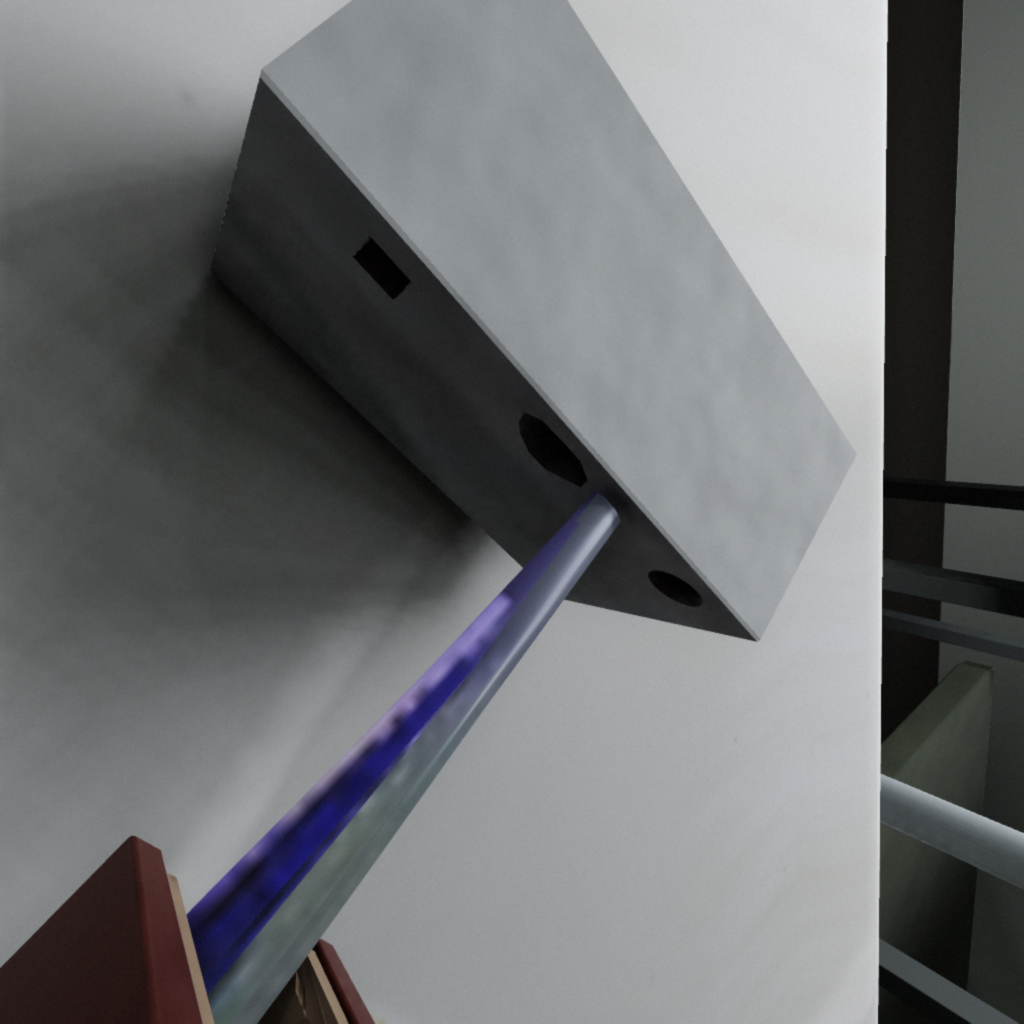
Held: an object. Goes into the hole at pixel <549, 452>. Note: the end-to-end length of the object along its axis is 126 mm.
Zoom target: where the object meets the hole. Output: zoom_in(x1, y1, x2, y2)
zoom_in(410, 370, 770, 730)
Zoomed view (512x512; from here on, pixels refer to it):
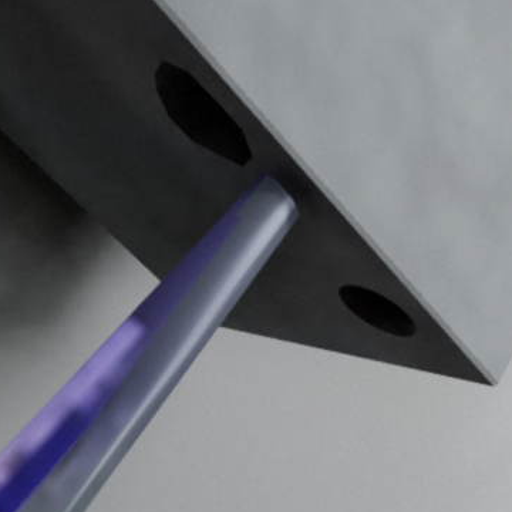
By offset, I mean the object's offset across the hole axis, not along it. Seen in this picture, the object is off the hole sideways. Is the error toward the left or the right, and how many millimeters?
Toward the right, 10.1 mm
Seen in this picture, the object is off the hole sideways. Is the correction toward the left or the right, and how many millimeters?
Toward the left, 10.1 mm
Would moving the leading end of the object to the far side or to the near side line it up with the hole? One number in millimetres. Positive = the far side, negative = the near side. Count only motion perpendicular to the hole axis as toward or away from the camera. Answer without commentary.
-1.0
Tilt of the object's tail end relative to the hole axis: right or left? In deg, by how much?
6° left
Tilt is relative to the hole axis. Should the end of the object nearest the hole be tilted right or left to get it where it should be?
left
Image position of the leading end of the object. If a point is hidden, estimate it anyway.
(281, 195)
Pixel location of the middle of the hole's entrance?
(198, 116)
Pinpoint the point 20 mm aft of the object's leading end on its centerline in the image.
(135, 365)
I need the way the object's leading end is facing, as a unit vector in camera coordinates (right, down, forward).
[0.64, -0.70, 0.31]
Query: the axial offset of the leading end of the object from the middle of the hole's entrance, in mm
1.2
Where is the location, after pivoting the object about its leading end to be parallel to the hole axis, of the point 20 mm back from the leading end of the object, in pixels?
(155, 381)
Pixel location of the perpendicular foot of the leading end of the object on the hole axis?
(190, 126)
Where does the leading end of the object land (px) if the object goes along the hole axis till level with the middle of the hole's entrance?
(288, 185)
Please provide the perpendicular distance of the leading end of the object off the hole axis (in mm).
10.1
